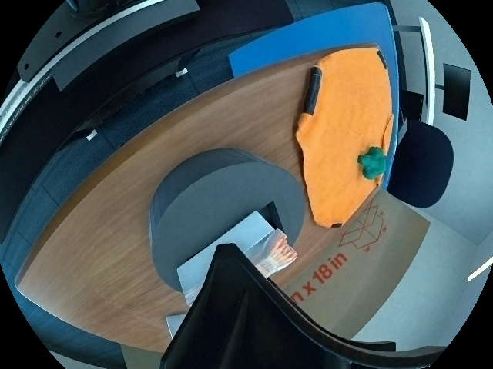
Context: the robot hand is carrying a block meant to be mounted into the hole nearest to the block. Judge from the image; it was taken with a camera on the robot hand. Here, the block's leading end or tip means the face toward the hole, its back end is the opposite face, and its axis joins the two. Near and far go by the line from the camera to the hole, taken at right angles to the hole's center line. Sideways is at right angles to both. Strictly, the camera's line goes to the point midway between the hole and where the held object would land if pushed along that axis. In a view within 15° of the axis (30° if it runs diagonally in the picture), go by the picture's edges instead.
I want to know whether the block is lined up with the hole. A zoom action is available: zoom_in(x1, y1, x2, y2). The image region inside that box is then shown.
zoom_in(110, 149, 330, 369)
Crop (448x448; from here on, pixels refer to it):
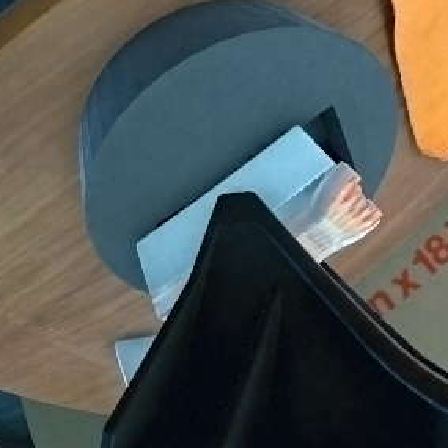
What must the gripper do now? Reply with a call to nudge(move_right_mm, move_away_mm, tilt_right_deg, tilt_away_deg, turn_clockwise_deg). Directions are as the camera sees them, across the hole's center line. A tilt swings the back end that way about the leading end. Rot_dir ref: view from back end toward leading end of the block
nudge(10.9, 5.0, 1, -1, 5)
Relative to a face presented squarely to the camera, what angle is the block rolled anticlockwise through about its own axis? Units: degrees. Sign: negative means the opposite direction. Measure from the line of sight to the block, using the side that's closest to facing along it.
12
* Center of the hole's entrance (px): [268, 198]
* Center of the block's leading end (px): [239, 211]
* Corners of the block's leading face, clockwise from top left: [133, 242], [296, 122], [331, 178], [196, 276]
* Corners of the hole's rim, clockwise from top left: [154, 225], [333, 103], [356, 172], [213, 272]
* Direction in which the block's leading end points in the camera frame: [-0.46, -0.41, 0.79]
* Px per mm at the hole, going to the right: 2.7
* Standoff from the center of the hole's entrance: 1.8 mm
